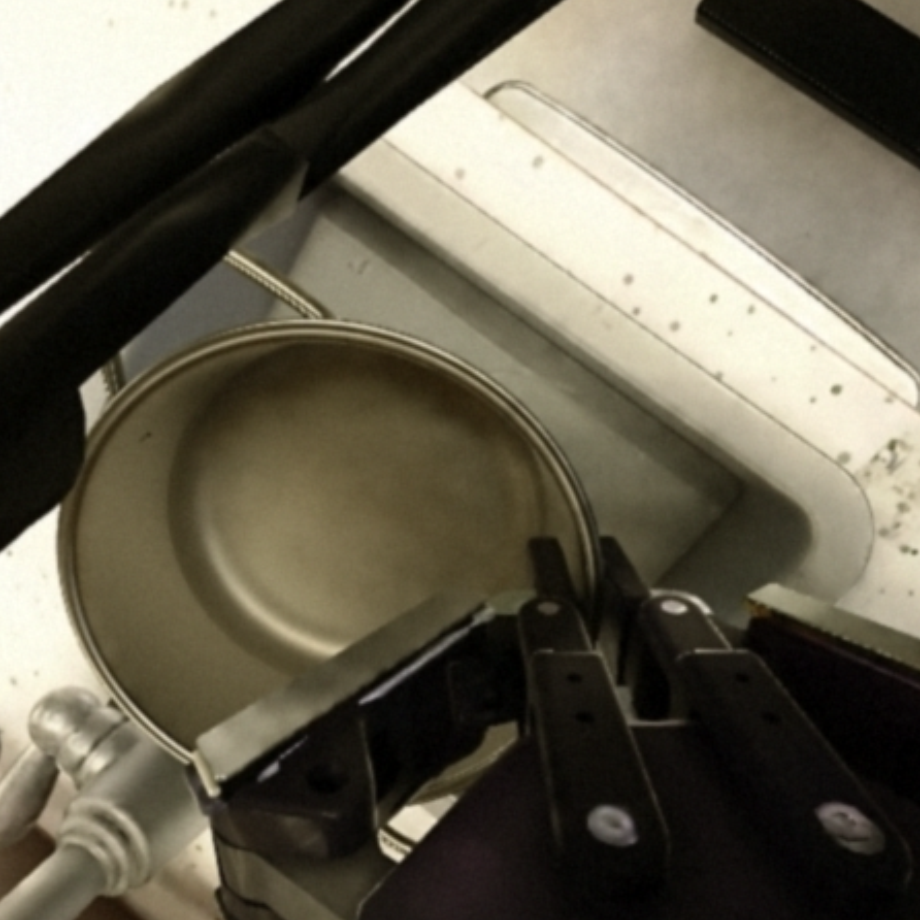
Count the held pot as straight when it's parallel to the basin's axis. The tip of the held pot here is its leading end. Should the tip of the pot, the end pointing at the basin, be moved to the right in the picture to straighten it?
Yes
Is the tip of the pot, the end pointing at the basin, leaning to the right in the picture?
No
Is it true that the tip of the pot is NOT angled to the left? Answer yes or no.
no
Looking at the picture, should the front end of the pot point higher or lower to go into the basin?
lower
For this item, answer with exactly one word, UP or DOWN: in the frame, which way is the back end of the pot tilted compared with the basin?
DOWN
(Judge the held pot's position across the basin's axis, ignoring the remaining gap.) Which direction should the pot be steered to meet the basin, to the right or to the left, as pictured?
It should be steered to the right.
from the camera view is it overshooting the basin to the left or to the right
to the left
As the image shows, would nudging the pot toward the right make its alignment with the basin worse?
No
